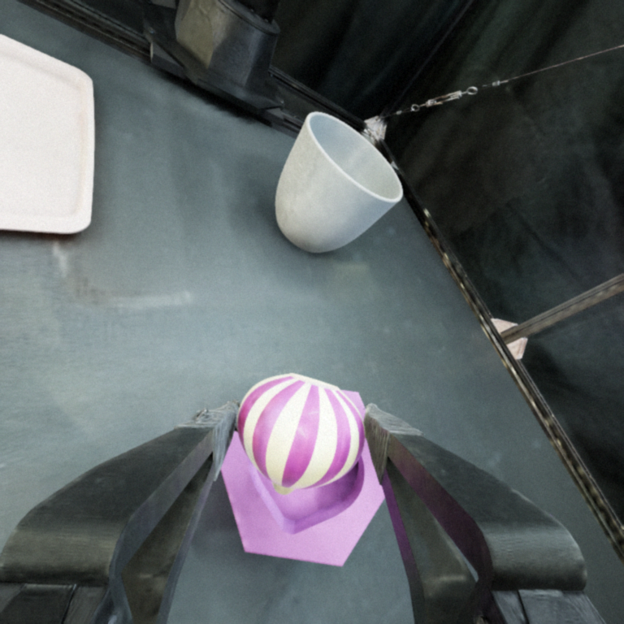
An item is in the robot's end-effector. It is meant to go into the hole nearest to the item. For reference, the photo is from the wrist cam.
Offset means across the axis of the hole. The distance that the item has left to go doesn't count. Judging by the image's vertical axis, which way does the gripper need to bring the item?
Down
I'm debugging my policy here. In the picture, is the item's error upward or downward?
Upward
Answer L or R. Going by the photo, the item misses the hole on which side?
L
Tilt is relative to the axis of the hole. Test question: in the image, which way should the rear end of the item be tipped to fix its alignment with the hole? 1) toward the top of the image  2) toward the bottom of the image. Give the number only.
1
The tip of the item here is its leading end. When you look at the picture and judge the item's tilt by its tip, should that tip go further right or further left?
The tip should go further right.
